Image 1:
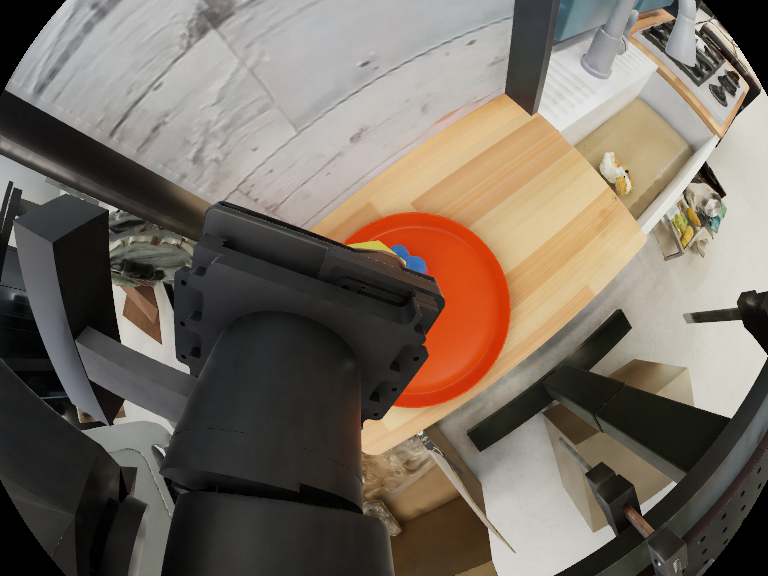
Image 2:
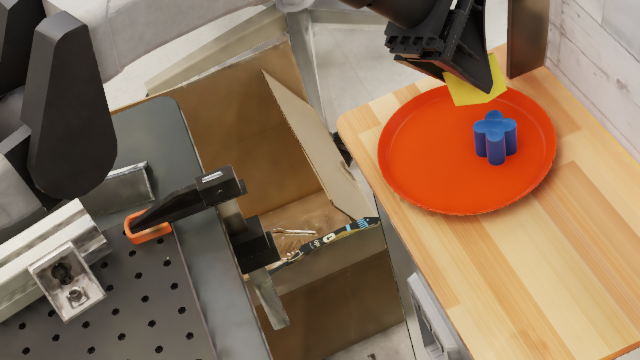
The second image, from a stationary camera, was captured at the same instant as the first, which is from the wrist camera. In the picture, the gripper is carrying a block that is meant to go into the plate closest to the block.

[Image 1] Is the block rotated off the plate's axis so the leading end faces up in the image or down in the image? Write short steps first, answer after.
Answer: Leading end at (388, 275)
10 mm back along its center line: (381, 278)
If it were straight, that would be at (385, 273)
The difference has a component of 4.5 px down in the image
At about 1.43 px/mm, that's 4.5 / 1.43 = 3.1 mm
Its back end leans asin(3.1 / 10) = 18° that way, so its leading end points up in the image
Answer: up
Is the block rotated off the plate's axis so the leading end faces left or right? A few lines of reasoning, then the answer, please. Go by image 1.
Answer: Leading end at (388, 275)
10 mm back along its center line: (381, 278)
If it were straight, that would be at (385, 273)
The difference has a component of 4.8 px left
At about 1.42 px/mm, that's 4.8 / 1.42 = 3.4 mm
Its back end leans asin(3.4 / 10) = 20° that way, so its leading end points right
Answer: right
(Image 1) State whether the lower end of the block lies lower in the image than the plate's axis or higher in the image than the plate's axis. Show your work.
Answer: Leading end at (388, 275), plate at (409, 308)
Gap along the axis ≈ 62.0 mm
Pushed straight in, it lands at (402, 286)
Its miss has a component of 22.0 px up in the image
Scale that way ≈ 1.09 px/mm
Offset = 22.0 / 1.09 = 20.2 mm
Answer: higher
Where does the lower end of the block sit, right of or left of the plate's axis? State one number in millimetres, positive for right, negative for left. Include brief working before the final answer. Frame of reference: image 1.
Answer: Leading end at (388, 275), plate at (409, 308)
Gap along the axis ≈ 62.0 mm
Pushed straight in, it lands at (402, 286)
Its miss has a component of 7.0 px left
Scale that way ≈ 1.08 px/mm
Offset = 7.0 / 1.08 = 6.5 mm
Answer: -6.5
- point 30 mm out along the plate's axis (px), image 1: (404, 306)
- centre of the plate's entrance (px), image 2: (464, 143)
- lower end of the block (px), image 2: (481, 98)
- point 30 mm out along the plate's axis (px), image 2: (462, 124)
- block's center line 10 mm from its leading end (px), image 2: (477, 89)
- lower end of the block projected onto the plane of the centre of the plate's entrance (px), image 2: (484, 139)
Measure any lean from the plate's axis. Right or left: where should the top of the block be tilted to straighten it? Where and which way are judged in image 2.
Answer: right
